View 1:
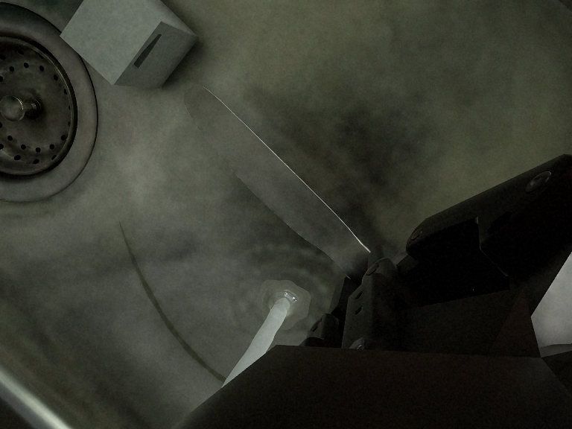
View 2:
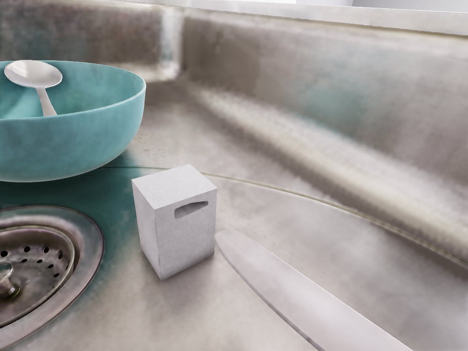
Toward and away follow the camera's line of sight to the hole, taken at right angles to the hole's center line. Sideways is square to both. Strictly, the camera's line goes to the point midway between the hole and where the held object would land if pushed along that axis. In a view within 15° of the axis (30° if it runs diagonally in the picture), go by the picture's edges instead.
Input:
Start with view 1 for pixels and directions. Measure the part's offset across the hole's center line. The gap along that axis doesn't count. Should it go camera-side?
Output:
No.
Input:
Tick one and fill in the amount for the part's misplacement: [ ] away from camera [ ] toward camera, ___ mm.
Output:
Toward camera, 2 mm
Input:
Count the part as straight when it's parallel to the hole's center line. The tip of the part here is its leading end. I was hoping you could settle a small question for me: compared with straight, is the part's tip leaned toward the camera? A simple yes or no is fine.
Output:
No
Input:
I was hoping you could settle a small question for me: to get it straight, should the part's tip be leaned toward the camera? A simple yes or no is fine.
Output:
Yes
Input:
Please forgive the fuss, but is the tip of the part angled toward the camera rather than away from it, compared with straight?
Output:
No
